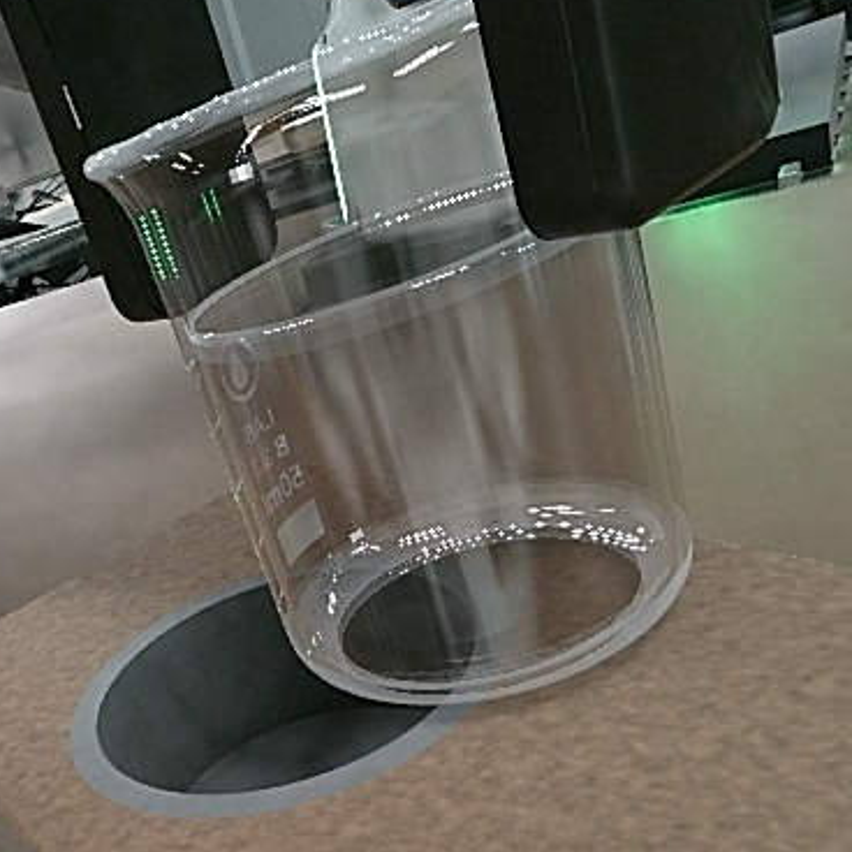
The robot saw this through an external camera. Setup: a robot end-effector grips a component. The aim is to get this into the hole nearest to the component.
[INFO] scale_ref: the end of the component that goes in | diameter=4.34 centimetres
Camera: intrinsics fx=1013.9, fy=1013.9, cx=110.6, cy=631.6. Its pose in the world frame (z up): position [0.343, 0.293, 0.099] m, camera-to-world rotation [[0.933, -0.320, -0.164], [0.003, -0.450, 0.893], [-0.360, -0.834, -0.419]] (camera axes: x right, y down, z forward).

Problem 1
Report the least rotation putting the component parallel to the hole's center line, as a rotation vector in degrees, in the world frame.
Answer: [1, 1, 0]

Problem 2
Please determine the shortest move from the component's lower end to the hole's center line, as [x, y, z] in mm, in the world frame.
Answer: [-24.6, 3.7, 0.0]

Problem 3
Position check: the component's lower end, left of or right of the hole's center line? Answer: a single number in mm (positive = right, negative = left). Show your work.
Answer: Lower end at [483, 610], hole at [275, 667]
Gap along the axis ≈ 0.8 mm
Pushed straight in, it lands at [485, 615]
Its miss has a component of 216.0 px right
Scale that way ≈ 8.69 px/mm
Offset = 216.0 / 8.69 = 24.9 mm
So: 24.9

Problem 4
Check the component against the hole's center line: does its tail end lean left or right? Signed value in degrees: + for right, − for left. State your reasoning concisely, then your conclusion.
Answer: Lower end at [483, 610]
50 mm back along its center line: [359, 167]
If it were straight, that would be at [374, 161]
The difference has a component of 15.1 px left
At about 11.26 px/mm, that's 15.1 / 11.26 = 1.3 mm
Its tail end leans asin(1.3 / 50) = 1° that way, so its lower end points right
So: -1

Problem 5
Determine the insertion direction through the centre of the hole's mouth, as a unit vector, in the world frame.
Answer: [0.00, 0.00, -1.00]

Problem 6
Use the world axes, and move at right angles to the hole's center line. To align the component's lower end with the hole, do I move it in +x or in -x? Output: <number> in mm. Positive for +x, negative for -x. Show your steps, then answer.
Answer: Move right ≈ -24.9 mm, along [1.00, -0.09, 0.00]
Move away from the camera ≈ 1.6 mm, along [0.09, 1.00, 0.00]
x: -24.9 × 1.0 + 1.6 × 0.09 = -24.8 mm
So: -24.8

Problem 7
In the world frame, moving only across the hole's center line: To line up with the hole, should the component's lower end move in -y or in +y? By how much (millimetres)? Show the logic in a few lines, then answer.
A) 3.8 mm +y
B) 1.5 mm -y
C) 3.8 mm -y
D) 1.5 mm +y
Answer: Move right ≈ -24.9 mm, along [1.00, -0.09, 0.00]
Move away from the camera ≈ 1.6 mm, along [0.09, 1.00, 0.00]
y: -24.9 × -0.09 + 1.6 × 1.0 = 3.8 mm
So: A

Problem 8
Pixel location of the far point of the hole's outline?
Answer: [265, 583]

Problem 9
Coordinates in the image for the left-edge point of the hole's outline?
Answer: [96, 717]

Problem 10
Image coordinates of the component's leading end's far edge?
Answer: [448, 542]

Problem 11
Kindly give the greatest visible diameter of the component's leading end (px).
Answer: 378 px

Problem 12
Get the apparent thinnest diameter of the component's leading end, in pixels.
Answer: 175 px

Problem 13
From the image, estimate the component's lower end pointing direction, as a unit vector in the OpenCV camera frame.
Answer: [0.38, 0.83, 0.40]

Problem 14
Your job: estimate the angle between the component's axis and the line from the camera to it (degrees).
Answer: 61°

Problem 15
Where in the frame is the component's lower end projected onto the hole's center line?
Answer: [273, 662]
